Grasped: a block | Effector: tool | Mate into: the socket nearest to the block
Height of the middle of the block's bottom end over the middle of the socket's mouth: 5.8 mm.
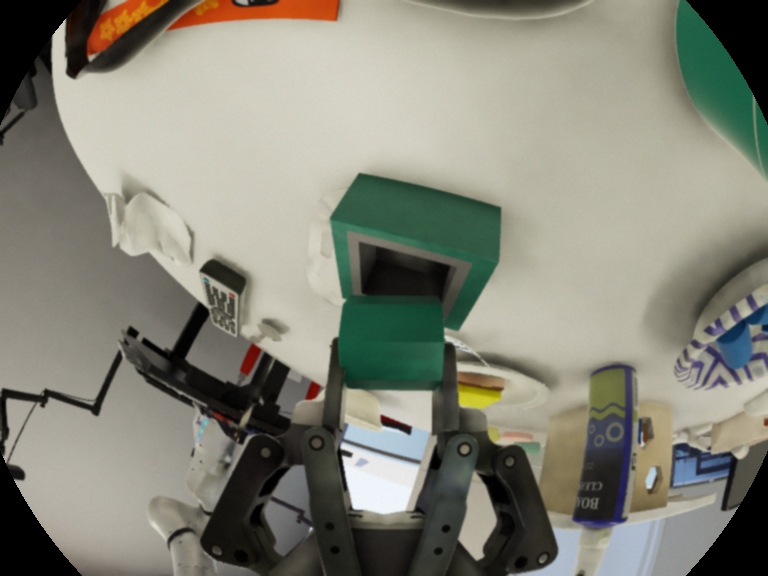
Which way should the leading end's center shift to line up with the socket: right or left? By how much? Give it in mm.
1 mm right

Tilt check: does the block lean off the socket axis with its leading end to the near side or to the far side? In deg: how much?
2.7° to the far side

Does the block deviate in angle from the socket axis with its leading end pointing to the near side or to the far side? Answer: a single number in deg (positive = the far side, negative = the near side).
2.7

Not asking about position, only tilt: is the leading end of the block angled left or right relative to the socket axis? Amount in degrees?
14.3° left

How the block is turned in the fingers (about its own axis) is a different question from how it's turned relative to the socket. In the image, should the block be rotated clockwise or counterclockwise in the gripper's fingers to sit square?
clockwise

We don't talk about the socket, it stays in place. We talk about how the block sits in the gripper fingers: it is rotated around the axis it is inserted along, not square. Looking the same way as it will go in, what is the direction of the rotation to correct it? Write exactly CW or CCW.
CW

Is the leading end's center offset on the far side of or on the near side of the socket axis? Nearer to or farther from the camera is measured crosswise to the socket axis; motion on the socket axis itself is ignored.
far side

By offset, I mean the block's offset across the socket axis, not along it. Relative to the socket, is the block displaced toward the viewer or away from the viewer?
Away from the viewer

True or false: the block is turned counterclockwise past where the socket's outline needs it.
True

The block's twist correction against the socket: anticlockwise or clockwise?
The twist correction is clockwise.
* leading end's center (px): [394, 304]
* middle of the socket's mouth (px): [402, 282]
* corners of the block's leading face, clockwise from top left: [349, 293], [438, 294], [434, 315], [355, 314]
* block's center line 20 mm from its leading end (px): [392, 343]
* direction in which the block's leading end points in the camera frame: [0.05, -0.83, 0.56]
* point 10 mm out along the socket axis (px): [396, 300]
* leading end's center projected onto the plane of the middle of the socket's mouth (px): [397, 294]
